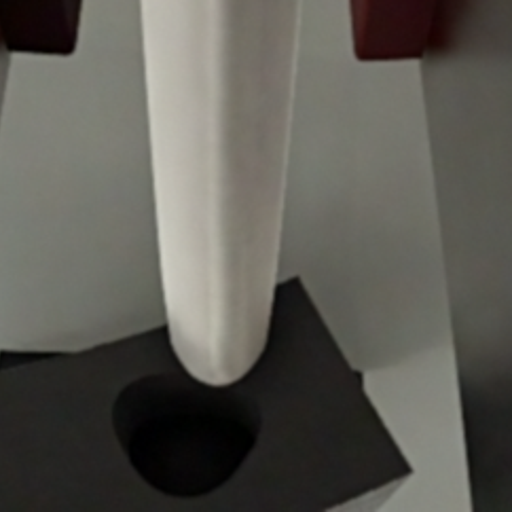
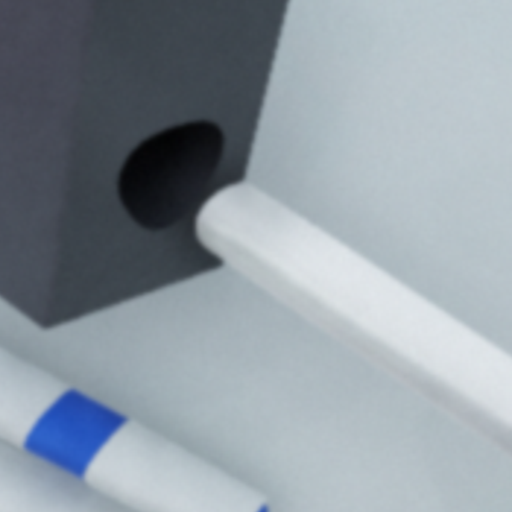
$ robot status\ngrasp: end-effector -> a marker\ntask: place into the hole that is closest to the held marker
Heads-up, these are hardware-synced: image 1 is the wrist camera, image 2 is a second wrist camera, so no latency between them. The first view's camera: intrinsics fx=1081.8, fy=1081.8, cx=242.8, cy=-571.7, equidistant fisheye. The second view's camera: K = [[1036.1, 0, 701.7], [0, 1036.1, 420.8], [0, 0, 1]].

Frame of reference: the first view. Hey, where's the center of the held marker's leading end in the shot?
(218, 345)
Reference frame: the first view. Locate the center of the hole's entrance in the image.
(186, 429)
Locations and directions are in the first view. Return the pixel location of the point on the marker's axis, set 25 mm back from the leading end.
(218, 261)
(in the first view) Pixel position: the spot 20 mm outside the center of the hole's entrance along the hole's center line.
(180, 397)
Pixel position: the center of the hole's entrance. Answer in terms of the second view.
(172, 174)
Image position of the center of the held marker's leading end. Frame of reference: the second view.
(217, 211)
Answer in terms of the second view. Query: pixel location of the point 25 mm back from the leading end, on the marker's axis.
(350, 300)
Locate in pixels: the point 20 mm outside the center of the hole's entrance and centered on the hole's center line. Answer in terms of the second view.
(277, 250)
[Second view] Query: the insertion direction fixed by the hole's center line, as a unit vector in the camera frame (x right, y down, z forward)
[-0.81, -0.58, 0.09]
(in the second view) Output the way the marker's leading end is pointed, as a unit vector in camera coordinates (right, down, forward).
[-0.82, -0.56, -0.07]
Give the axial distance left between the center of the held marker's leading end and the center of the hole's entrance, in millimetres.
1.2 mm
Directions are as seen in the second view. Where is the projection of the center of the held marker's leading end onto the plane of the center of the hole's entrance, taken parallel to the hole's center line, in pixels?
(211, 206)
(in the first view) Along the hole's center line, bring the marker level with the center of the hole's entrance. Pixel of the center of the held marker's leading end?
(218, 347)
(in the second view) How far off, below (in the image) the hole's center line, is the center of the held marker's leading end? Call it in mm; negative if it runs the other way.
+0.5
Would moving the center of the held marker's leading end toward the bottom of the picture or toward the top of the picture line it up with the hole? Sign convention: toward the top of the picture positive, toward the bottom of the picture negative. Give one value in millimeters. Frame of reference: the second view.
+0.5
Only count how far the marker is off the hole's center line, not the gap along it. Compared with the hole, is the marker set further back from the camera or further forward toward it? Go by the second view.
Further back
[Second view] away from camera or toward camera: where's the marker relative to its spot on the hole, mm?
away from camera, 12.9 mm
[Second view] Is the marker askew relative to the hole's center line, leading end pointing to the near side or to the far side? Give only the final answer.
Near side
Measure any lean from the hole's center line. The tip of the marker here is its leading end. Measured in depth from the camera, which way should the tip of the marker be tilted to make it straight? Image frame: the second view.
Away from the camera
